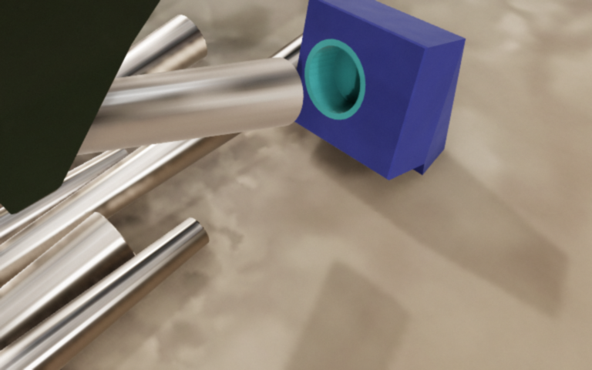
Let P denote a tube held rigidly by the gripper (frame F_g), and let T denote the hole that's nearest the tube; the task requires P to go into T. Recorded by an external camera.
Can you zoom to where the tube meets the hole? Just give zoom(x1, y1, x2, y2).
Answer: zoom(50, 0, 410, 360)
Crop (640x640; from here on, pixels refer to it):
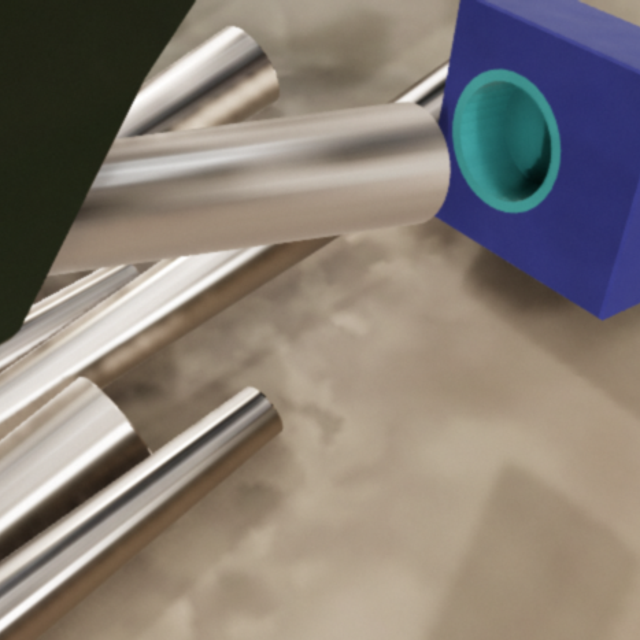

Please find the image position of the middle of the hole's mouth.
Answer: (504, 142)

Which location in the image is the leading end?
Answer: (410, 163)

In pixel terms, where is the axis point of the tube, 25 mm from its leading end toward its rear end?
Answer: (289, 179)

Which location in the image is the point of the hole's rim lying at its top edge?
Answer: (489, 82)

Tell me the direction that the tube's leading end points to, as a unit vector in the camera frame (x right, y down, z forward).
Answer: [0.74, -0.20, 0.64]

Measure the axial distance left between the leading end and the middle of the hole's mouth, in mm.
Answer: 24

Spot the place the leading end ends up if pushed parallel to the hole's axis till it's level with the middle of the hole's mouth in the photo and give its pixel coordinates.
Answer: (501, 139)

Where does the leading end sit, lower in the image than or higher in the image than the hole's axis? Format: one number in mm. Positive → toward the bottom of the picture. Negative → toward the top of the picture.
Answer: -1

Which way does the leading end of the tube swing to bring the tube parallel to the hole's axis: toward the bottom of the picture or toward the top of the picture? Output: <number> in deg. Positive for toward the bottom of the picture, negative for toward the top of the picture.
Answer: -5

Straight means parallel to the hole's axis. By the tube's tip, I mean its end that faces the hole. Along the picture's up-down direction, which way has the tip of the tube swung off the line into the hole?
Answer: Downward

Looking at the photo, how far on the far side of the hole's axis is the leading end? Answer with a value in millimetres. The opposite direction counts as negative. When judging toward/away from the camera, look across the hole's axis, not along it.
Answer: 0

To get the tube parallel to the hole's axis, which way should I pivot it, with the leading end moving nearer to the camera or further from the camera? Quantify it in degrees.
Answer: 1° further
